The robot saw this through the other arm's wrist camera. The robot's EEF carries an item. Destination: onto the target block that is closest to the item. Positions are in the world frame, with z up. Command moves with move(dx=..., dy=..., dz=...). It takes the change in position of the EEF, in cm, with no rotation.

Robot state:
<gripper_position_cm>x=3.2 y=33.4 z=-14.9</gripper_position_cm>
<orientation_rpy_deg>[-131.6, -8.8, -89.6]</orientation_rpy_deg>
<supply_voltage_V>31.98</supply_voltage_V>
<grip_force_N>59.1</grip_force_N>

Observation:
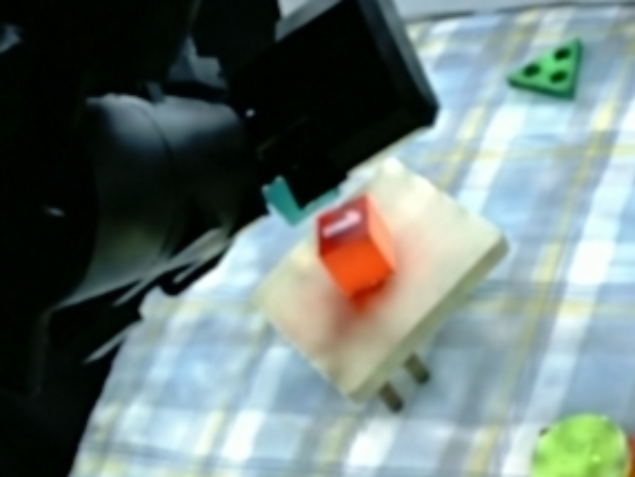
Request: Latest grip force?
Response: 59.1 N
